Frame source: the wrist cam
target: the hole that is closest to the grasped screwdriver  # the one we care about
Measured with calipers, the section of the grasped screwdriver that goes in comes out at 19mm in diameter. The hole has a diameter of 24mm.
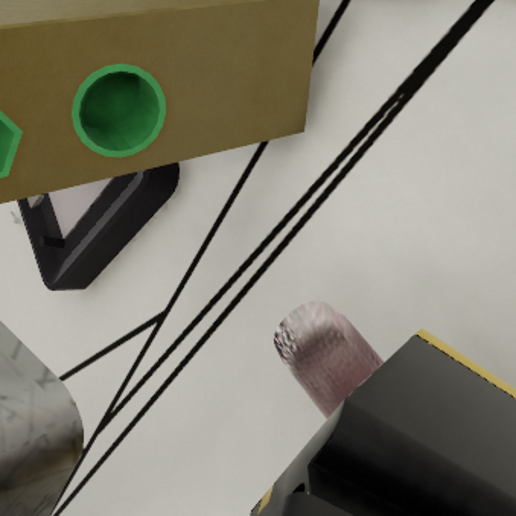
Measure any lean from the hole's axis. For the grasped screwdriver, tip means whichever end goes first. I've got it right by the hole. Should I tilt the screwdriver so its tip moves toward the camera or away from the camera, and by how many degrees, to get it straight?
Tip away from the camera, 8°

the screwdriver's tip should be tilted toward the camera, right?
no

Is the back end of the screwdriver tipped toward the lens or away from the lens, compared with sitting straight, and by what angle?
Away from the lens, 8°
